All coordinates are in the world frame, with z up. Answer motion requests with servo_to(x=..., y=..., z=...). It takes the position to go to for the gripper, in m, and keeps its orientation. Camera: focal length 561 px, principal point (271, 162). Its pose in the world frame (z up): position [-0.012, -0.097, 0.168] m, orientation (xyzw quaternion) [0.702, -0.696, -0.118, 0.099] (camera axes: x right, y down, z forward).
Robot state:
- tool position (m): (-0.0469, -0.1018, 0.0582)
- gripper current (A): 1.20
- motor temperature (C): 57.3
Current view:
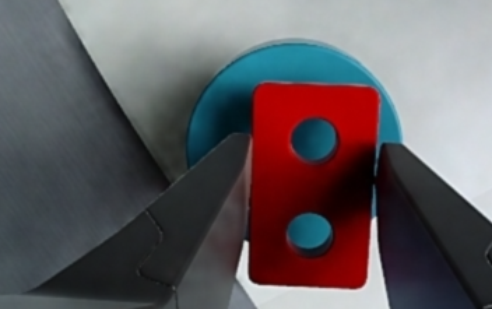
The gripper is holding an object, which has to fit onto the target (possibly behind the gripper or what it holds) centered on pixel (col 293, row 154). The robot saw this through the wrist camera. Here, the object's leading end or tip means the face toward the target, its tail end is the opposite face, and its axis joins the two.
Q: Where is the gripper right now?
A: (-0.0469, -0.1018, 0.0582)
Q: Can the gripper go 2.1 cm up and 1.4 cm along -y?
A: servo_to(x=-0.0469, y=-0.1158, z=0.0792)
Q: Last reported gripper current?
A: 1.20 A
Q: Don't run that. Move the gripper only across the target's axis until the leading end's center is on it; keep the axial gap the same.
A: servo_to(x=-0.0440, y=-0.0982, z=0.0582)
